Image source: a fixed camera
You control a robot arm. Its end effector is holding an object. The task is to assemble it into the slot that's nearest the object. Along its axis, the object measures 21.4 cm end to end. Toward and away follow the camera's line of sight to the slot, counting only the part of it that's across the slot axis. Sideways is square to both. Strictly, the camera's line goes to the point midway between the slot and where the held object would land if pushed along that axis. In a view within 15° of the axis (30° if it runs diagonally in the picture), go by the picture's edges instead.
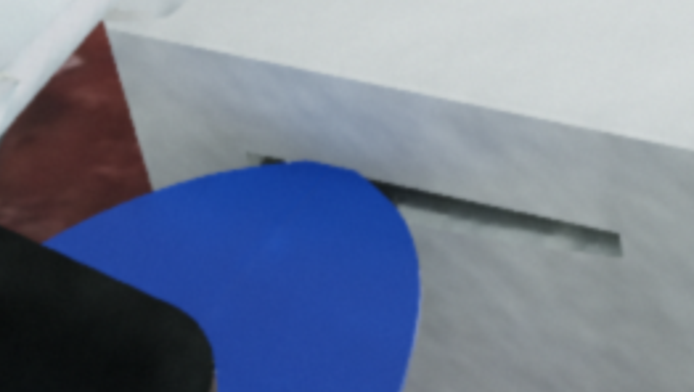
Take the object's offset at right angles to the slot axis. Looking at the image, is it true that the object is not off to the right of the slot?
Yes
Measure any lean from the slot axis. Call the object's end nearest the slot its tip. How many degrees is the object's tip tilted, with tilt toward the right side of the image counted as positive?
2.9°
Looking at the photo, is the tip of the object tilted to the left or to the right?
To the right.
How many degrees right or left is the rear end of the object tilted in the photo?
2.9° left.
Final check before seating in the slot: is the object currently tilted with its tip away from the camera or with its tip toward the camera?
It is tilted with its tip 4.9° away from the camera.
